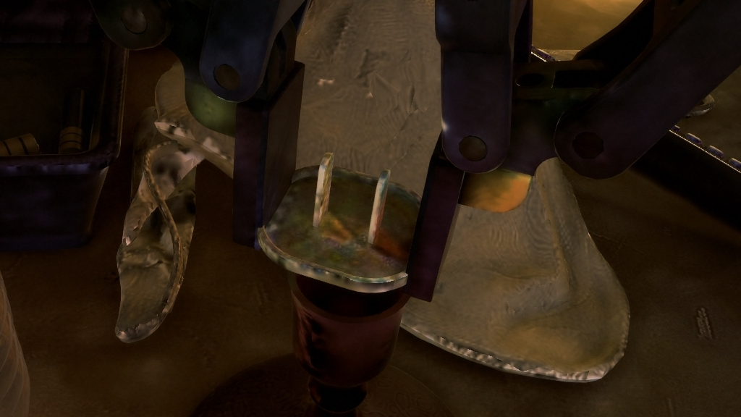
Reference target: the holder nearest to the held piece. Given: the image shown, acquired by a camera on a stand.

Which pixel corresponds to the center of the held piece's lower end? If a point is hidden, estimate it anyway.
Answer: (346, 230)

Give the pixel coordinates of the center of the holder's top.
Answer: (351, 274)

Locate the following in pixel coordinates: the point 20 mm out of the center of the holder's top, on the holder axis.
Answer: (359, 210)

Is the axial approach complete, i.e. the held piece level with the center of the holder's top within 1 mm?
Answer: no

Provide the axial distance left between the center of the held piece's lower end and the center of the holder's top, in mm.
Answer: 12 mm

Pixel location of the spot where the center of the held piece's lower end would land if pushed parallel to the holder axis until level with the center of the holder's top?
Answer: (341, 269)

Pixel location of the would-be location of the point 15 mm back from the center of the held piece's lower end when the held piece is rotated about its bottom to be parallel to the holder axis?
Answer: (352, 178)

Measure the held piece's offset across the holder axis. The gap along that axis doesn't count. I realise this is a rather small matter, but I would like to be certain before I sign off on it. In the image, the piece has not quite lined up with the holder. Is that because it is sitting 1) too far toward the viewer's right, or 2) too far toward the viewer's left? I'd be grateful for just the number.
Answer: 2

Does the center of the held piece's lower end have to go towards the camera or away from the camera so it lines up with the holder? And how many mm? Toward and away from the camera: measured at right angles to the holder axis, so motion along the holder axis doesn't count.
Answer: towards, 1 mm

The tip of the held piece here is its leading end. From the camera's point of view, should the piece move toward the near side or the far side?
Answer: Toward the near side.

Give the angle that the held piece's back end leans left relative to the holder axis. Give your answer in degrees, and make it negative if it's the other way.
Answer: -1

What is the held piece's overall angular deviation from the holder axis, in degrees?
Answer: 1 deg
